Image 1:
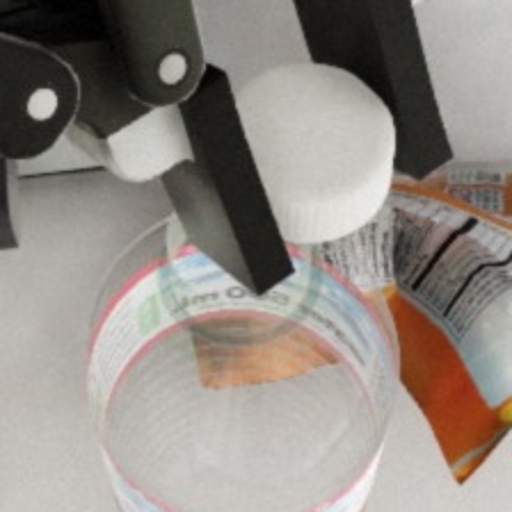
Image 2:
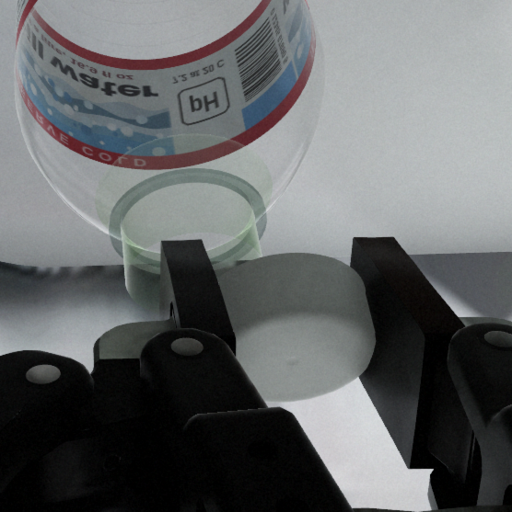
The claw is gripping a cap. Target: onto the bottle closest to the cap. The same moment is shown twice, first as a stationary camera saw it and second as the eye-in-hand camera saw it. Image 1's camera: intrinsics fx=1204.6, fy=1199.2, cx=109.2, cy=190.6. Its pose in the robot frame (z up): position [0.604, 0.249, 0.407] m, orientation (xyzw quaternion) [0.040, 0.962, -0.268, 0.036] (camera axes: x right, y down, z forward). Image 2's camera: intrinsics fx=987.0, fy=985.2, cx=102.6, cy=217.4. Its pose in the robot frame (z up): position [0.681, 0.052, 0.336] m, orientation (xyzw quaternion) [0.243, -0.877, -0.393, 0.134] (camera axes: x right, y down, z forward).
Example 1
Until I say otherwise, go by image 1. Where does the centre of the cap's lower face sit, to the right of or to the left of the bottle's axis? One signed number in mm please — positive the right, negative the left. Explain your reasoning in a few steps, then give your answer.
Leading end at (303, 168), bottle at (238, 268)
Gap along the axis ≈ 17.9 mm
Pushed straight on, it lands at (298, 222)
Its miss has a component of 57.8 px to the right
Scale that way ≈ 5.85 px/mm
Offset = 57.8 / 5.85 = 9.9 mm
So: +9.9
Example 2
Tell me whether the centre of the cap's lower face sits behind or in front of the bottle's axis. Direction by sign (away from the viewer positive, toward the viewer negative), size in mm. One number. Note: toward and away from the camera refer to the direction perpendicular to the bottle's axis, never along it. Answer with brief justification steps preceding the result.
Image 1: leading end at (303, 168), bottle at (238, 268)
Image 2: leading end at (281, 305), bottle at (187, 228)
Let g be the gap along the axis, d the offset away from image 1's camera, and s the offset to the right in image 1
s ≈ 9.9 mm
In image 1 it looks 16.3 mm out along the axis: 0.46 g + 0.89 d - 0.05 s = 16.3
In image 2 it looks 14.6 mm out along the axis: 0.77 g - 0.41 d + 0.49 s = 14.6
Solving: g = 17.8 mm, d = 9.7 mm
So: +9.7
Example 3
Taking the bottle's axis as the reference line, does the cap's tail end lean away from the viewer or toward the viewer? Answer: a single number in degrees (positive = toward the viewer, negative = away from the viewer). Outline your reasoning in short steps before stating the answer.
If it were straight, the cap would be seen about 32° from end-on
It's seen about 32° from end-on
Its tail end leans 32 - 32 = 0°
So: 0
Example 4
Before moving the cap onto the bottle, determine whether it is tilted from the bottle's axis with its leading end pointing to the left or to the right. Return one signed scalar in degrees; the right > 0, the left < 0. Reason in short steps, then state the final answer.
Leading end at (303, 168)
10 mm back along its center line: (306, 134)
If it were straight, that would be at (306, 134)
The difference has a component of 0.9 px to the left
At about 6.57 px/mm, that's 0.9 / 6.57 = 0.1 mm
Its tail end leans asin(0.1 / 10) = 1° that way, so its leading end points to the right
So: +1
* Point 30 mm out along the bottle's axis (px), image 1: (239, 177)
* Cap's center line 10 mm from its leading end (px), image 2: (291, 355)
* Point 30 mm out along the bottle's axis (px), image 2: (206, 372)
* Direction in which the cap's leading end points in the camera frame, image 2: [-0.03, -0.75, 0.66]
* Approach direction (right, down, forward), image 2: [-0.04, -0.75, 0.65]
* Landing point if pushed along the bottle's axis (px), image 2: (265, 223)
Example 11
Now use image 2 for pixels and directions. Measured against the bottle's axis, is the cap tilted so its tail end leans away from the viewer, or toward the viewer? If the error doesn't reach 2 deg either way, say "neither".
neither
